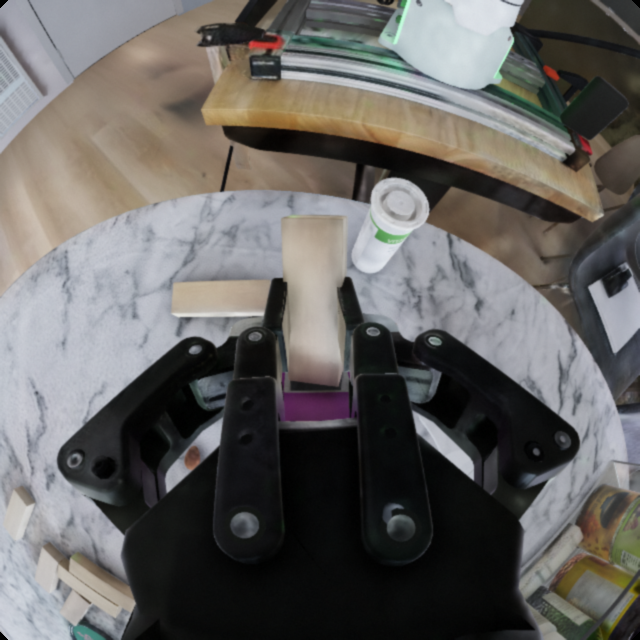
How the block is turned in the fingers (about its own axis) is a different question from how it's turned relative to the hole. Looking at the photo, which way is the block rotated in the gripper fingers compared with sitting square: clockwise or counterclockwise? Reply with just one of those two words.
clockwise
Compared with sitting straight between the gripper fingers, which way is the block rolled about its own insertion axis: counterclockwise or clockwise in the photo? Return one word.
clockwise
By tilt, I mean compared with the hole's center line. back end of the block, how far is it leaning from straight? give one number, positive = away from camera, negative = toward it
-4.5°
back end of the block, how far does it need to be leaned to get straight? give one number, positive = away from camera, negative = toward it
+4.5°
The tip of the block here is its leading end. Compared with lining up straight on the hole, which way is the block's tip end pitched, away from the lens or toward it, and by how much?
Away from the lens, 4.5°
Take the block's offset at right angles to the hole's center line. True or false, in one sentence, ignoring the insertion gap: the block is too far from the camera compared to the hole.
False, it is not too far from the camera.
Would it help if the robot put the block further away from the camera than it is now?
Yes
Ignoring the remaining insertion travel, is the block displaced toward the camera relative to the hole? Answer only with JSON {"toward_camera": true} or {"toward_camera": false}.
{"toward_camera": true}
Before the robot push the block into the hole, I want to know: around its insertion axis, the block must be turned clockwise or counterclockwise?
Counterclockwise
